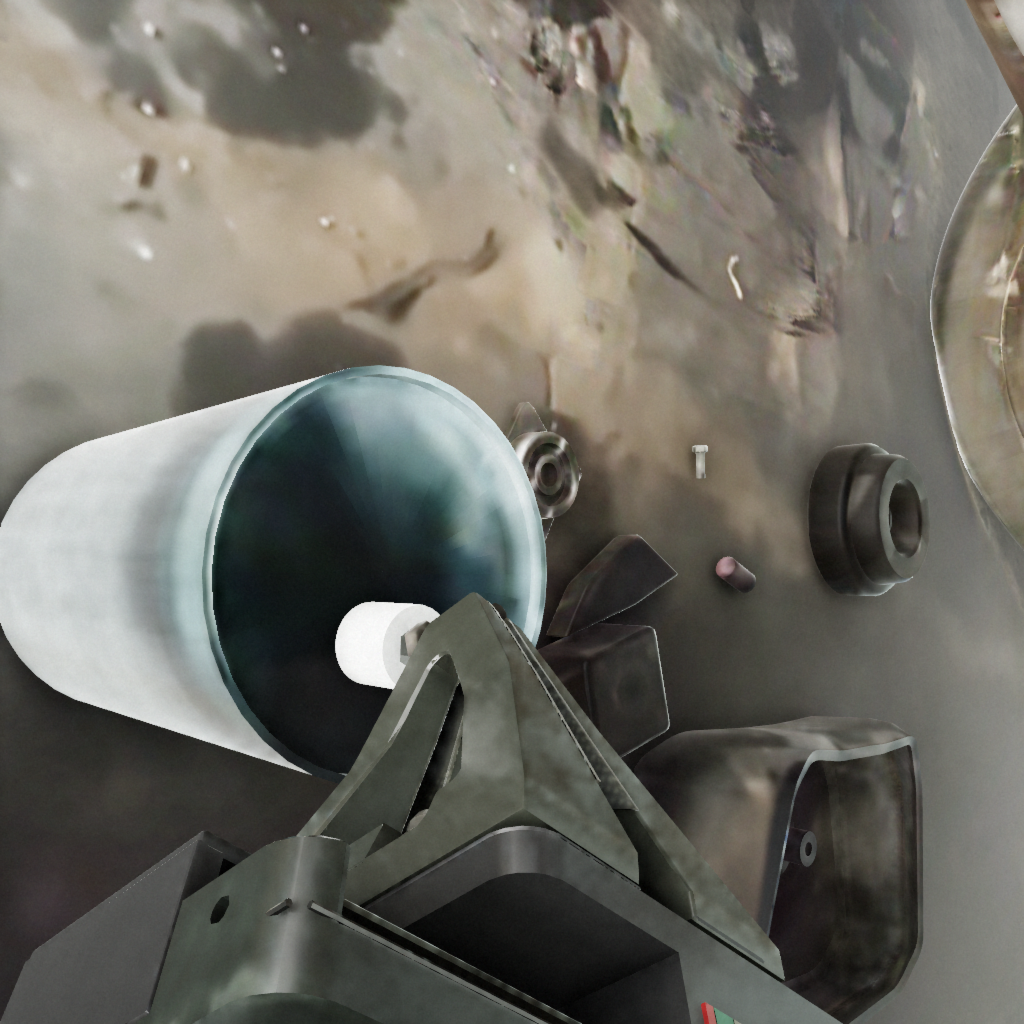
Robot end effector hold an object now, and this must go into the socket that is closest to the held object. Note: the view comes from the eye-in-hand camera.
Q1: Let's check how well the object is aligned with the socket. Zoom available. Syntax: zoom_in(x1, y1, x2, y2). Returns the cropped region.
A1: zoom_in(330, 570, 450, 690)
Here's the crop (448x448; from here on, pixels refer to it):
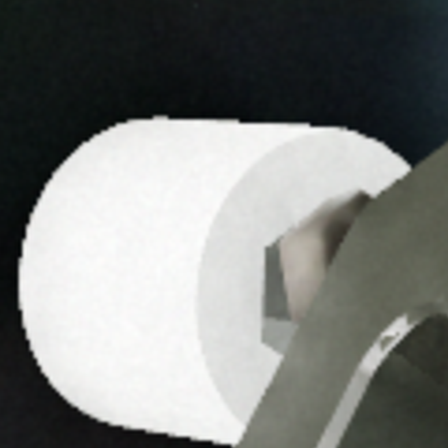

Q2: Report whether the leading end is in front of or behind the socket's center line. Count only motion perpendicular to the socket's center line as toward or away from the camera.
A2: in front

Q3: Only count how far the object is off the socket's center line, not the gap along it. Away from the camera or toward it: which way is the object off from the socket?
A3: toward

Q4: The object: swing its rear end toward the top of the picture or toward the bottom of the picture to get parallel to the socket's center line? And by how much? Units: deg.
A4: 18° down

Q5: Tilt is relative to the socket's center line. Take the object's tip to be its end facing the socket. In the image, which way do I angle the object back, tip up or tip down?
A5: Tip up
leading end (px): (333, 281)
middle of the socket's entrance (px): (326, 291)
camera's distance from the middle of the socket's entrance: 19.7 cm
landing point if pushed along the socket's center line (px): (299, 278)
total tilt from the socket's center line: 18°
